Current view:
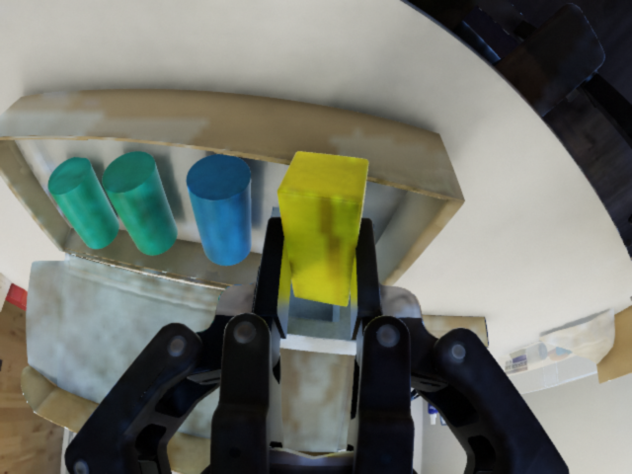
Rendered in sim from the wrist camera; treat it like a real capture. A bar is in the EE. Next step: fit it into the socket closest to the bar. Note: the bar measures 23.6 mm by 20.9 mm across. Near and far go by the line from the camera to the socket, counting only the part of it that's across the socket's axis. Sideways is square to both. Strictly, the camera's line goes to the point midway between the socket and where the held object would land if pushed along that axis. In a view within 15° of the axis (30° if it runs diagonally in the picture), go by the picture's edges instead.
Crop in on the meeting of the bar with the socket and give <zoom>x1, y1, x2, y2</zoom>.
<zoom>230, 150, 440, 360</zoom>
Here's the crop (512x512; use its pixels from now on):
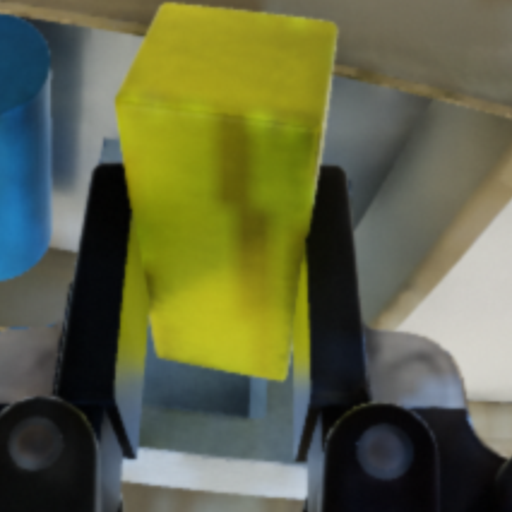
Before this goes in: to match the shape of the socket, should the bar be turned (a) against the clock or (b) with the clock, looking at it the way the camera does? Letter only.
a
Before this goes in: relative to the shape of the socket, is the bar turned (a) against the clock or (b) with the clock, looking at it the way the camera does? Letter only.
b
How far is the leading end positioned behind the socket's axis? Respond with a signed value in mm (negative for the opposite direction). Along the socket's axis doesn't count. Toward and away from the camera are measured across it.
2
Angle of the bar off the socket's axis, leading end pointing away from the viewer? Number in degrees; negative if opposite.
-2
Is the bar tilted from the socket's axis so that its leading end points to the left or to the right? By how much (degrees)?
right, 13°
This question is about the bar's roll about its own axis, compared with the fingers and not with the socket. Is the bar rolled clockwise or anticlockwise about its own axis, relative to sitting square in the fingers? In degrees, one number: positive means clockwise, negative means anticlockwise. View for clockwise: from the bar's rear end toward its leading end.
11
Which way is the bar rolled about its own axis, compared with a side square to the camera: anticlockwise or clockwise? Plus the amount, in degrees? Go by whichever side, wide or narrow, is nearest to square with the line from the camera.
clockwise, 11°
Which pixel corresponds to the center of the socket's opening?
(199, 351)
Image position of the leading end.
(231, 322)
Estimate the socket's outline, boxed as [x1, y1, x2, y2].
[121, 284, 269, 420]
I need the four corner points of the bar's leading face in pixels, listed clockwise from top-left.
(182, 266), (303, 286), (285, 384), (154, 359)
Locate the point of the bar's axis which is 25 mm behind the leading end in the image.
(232, 238)
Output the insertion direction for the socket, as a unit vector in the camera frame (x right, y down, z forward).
[-0.18, 0.54, 0.82]
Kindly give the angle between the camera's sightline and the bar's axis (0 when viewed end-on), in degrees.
31°
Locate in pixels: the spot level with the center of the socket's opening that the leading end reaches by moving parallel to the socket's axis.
(217, 350)
